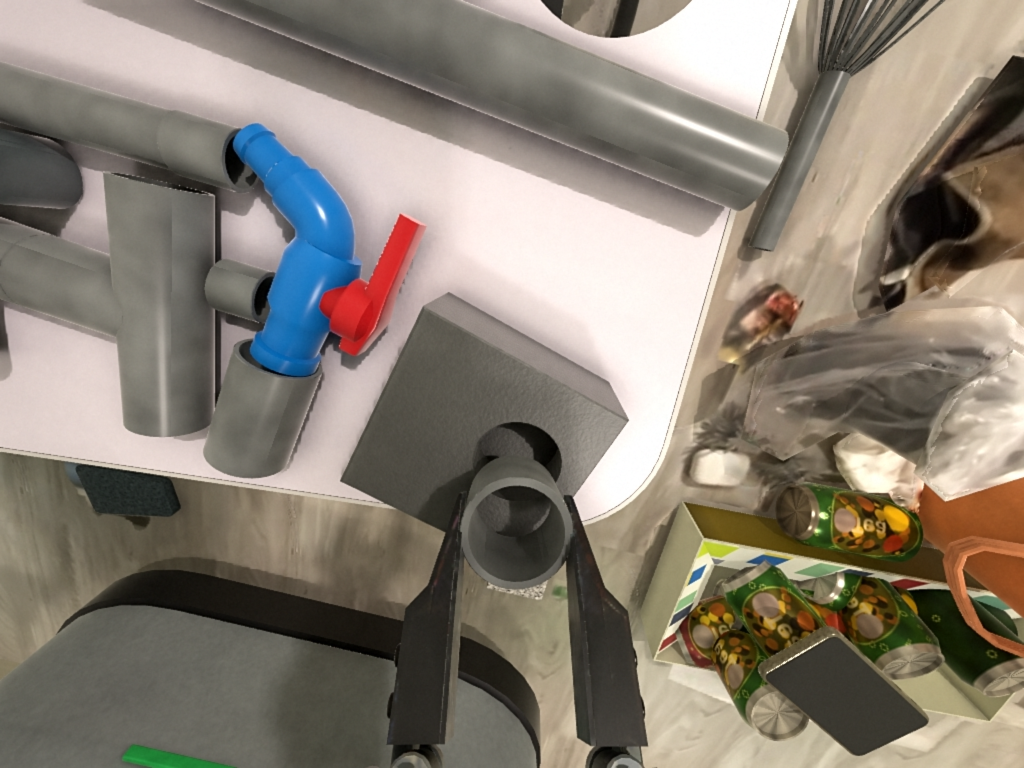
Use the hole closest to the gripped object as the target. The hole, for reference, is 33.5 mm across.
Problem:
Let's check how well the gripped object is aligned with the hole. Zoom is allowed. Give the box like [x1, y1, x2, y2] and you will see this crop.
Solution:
[360, 350, 660, 650]
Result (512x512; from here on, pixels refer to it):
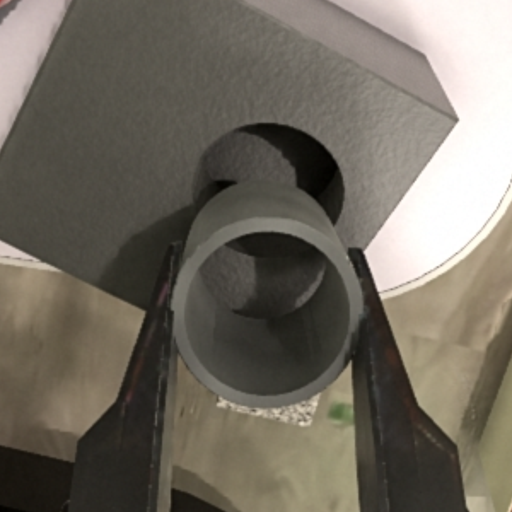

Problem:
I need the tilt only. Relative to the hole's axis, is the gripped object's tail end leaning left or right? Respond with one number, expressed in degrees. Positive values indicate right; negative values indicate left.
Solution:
3.1

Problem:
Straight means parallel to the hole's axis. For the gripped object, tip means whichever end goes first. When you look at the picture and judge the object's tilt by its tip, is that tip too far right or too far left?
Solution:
The tip is too far left.

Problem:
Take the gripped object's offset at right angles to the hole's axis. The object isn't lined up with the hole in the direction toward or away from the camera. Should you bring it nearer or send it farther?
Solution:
Nearer

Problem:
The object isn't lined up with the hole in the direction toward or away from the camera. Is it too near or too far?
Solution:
Too far

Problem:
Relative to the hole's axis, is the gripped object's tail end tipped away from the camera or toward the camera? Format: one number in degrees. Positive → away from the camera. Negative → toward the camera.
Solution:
-18.0

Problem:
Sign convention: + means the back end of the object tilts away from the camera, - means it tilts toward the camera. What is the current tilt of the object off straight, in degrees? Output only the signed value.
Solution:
-18.0
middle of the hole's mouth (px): (267, 192)
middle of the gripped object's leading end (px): (262, 254)
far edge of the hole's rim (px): (261, 258)
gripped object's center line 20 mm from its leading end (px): (265, 286)
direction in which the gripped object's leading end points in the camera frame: [-0.02, -0.02, 1.00]
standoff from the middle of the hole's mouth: 6 mm
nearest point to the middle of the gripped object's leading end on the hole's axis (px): (266, 206)
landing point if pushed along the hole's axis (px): (263, 239)
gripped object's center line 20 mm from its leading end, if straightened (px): (256, 316)
